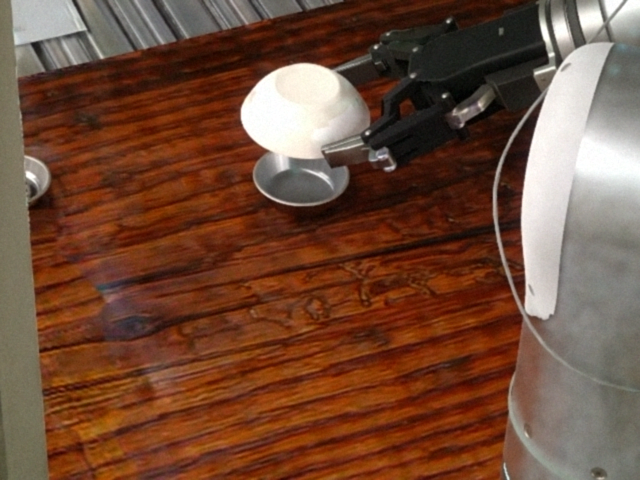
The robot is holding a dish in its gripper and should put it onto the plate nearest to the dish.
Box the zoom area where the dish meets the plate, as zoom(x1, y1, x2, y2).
zoom(190, 50, 410, 270)
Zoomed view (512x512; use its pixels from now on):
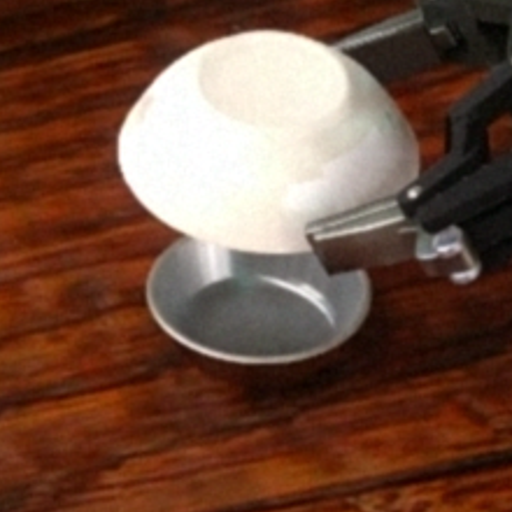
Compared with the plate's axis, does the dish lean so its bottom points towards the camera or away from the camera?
Away
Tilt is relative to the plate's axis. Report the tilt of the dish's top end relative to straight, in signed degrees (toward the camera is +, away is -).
+3°
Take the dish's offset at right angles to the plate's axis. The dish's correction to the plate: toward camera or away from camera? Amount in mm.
Toward camera, 5 mm.
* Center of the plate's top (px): [259, 288]
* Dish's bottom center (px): [269, 155]
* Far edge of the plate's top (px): [261, 218]
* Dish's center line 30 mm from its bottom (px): [270, 85]
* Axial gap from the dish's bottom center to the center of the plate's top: 53 mm
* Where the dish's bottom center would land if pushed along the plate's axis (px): [264, 279]
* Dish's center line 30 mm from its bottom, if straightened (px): [271, 82]
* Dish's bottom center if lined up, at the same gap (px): [263, 164]
